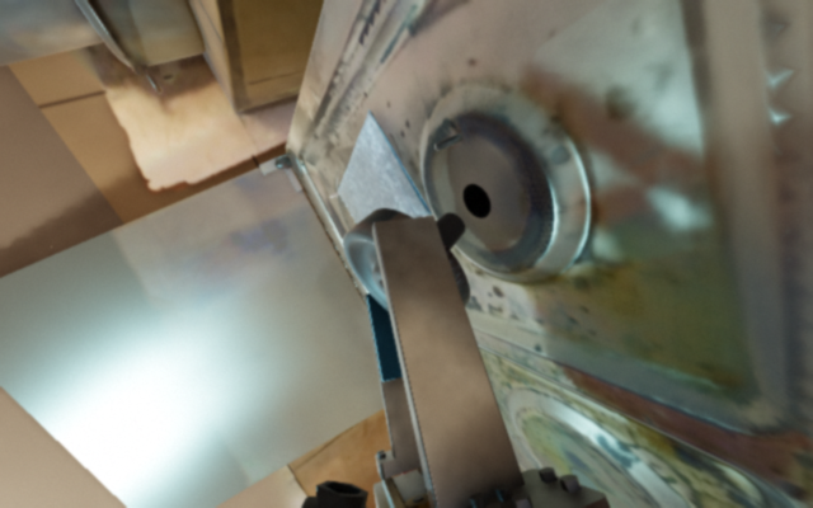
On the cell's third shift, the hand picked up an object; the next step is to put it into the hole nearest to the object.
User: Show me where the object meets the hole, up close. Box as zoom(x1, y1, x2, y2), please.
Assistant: zoom(420, 140, 550, 270)
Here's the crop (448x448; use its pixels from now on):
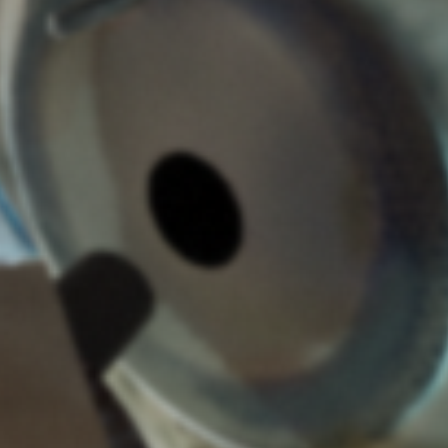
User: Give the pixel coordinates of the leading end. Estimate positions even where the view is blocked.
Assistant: (118, 285)
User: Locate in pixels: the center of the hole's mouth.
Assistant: (193, 211)
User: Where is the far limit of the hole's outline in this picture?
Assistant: (159, 232)
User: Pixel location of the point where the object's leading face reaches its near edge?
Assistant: (145, 269)
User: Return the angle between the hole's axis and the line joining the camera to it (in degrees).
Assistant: 50
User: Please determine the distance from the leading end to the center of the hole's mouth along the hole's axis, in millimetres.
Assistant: 22
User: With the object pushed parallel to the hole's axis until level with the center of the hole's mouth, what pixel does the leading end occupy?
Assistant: (214, 228)
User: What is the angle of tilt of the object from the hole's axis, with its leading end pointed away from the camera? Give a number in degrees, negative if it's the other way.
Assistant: +5
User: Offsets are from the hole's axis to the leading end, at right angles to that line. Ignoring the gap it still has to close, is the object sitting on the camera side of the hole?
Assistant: Yes
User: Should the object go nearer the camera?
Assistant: No
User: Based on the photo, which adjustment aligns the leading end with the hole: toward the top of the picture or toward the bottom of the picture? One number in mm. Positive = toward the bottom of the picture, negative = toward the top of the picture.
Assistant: -4
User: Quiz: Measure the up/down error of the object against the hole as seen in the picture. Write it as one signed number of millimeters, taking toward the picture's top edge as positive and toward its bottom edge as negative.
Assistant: -4 mm
